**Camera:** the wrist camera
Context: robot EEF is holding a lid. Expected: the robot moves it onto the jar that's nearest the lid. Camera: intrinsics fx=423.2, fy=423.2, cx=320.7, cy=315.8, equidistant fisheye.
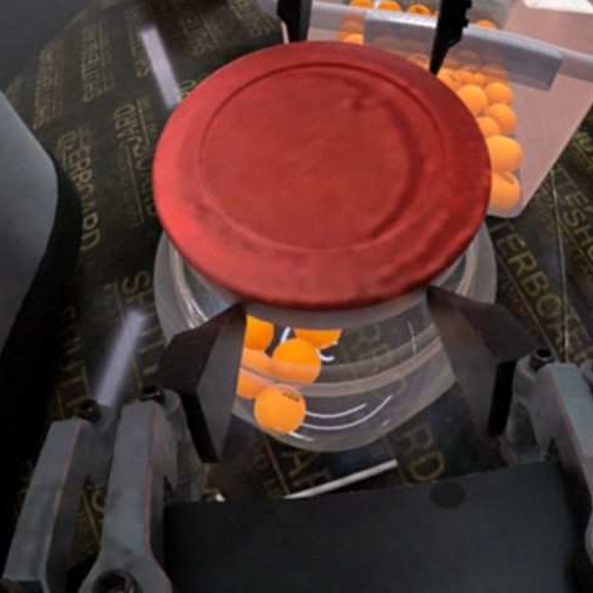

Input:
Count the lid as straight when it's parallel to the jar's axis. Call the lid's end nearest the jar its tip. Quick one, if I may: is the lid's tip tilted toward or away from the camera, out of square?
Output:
Away
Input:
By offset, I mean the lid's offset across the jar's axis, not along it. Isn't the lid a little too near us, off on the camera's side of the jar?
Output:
No
